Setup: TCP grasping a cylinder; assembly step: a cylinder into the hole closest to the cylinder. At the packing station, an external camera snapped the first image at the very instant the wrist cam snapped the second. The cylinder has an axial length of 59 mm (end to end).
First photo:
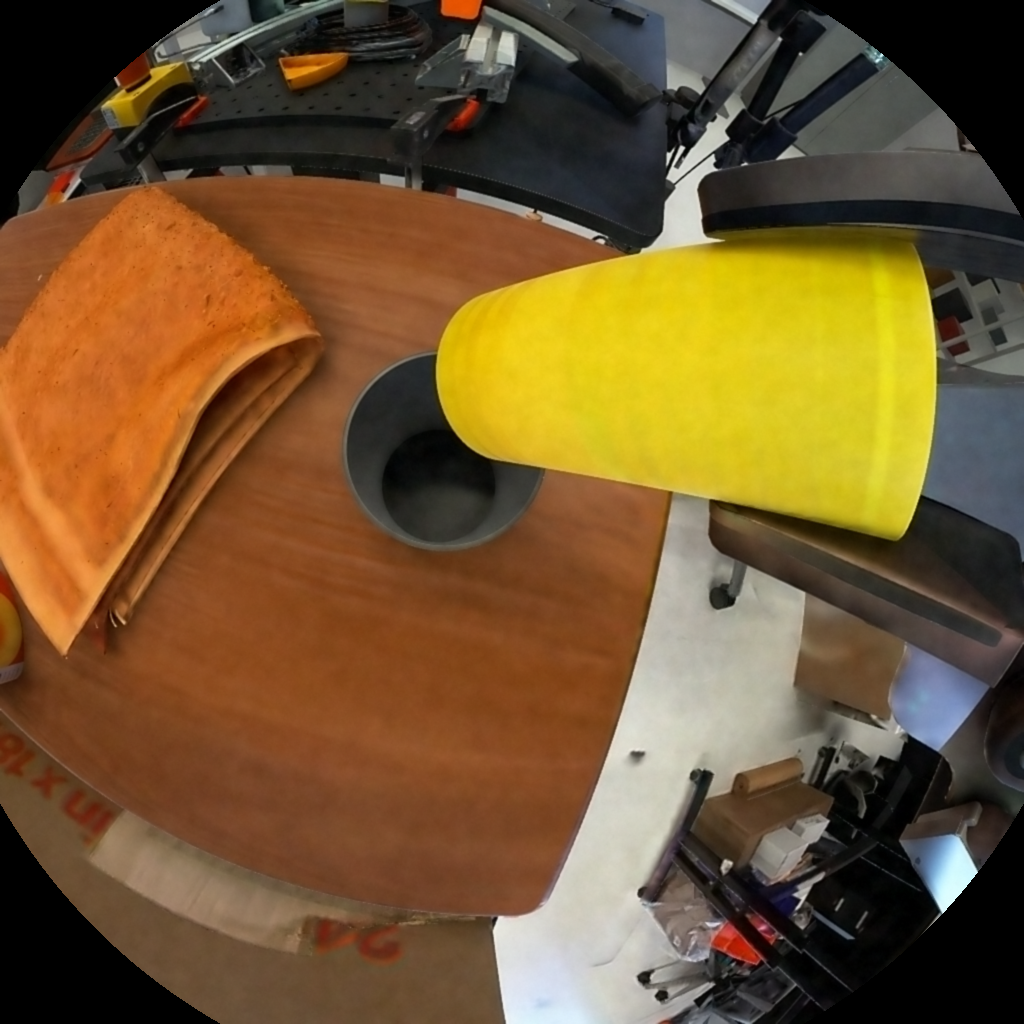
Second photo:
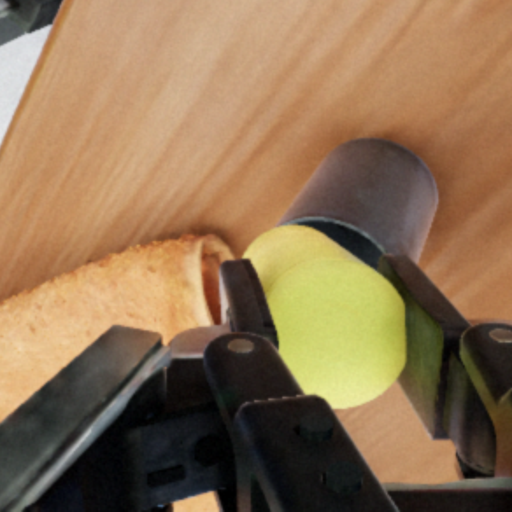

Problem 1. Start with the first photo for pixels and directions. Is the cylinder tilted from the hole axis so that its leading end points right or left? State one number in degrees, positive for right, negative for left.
-34

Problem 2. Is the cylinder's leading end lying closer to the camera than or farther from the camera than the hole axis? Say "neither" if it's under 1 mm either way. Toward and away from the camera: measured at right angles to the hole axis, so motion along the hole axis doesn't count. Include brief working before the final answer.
The first photo: leading end at x=509, y=375, hole at x=445, y=444
The second photo: leading end at x=292, y=278, hole at x=326, y=282
Let g be the gap along the axis, d the offset away from the first photo's camera, and s the offset to the right in the first photo
s ≈ 6.9 mm
In the first photo it looks 13.6 mm out along the axis: 0.24 g + 0.96 d - 0.16 s = 13.6
In the second photo it looks 3.4 mm out along the axis: 0.6 g - 0.22 d - 0.77 s = 3.4
Solving: g = 18.4 mm, d = 10.7 mm
So: farther

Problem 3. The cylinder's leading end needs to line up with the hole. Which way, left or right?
left

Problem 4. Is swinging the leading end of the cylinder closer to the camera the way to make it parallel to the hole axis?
yes
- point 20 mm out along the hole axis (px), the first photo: x=450, y=414
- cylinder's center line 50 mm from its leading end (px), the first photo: x=832, y=380
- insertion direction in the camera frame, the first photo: [-0.20, 0.07, 0.98]
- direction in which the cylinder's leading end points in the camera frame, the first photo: [-0.66, -0.20, 0.72]
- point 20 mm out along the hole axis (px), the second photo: x=306, y=320
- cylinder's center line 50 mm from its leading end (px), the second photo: x=326, y=323
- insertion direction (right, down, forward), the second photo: [0.48, -0.41, 0.78]
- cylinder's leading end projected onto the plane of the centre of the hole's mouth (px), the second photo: x=312, y=245
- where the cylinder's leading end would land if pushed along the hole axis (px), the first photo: x=492, y=409

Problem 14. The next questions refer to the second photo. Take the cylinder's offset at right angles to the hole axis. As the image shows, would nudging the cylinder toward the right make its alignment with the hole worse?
No

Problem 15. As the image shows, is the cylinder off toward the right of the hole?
No
